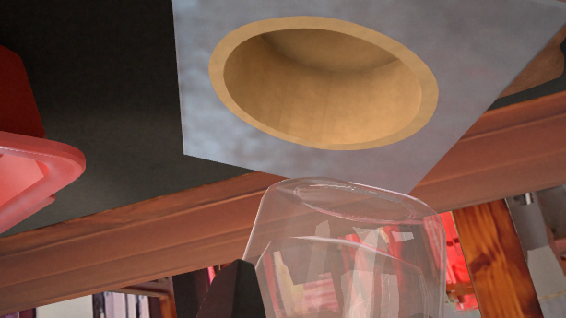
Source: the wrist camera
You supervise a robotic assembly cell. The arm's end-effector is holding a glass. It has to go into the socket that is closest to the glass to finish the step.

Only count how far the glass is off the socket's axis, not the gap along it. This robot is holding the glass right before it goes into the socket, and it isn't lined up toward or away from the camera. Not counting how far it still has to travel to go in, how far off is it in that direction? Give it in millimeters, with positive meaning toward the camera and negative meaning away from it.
-1.7 mm
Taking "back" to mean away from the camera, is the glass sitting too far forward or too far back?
too far back
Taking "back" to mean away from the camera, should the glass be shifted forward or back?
forward
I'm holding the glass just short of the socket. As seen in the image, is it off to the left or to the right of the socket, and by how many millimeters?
To the right, 13.5 mm
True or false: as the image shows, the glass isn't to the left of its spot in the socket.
True
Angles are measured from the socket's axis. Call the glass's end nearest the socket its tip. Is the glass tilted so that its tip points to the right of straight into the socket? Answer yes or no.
yes
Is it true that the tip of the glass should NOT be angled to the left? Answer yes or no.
no
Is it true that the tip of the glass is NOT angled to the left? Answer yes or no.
yes
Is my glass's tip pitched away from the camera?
No.
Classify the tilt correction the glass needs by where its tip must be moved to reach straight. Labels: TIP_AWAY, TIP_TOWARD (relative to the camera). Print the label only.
TIP_AWAY
